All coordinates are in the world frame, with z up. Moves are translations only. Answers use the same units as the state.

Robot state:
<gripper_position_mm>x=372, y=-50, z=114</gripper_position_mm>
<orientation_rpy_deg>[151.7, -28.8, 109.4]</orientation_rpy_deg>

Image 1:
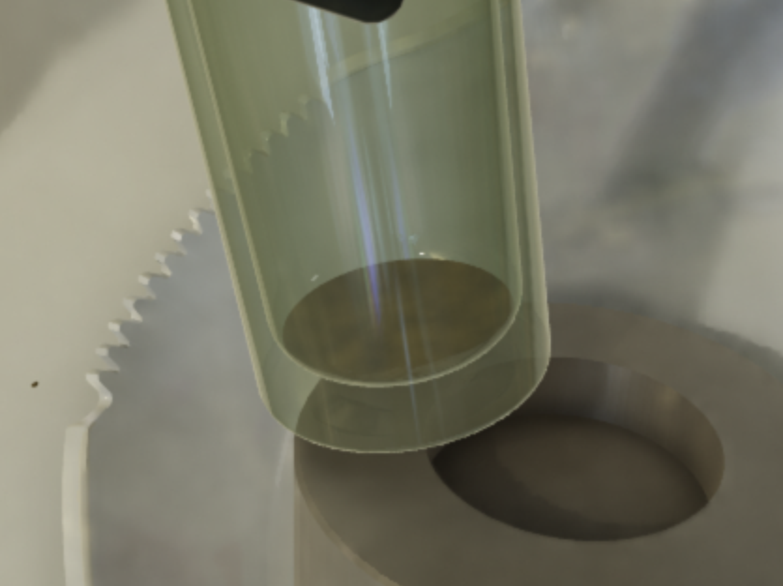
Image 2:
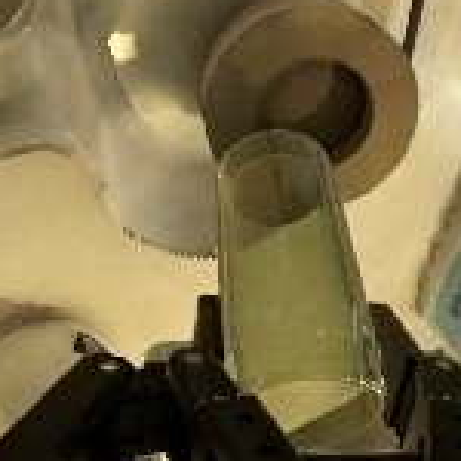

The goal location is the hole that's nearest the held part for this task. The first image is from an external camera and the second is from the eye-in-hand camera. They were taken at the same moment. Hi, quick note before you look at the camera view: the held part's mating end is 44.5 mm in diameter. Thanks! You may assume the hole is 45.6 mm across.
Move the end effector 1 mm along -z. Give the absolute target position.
x=372, y=-50, z=113
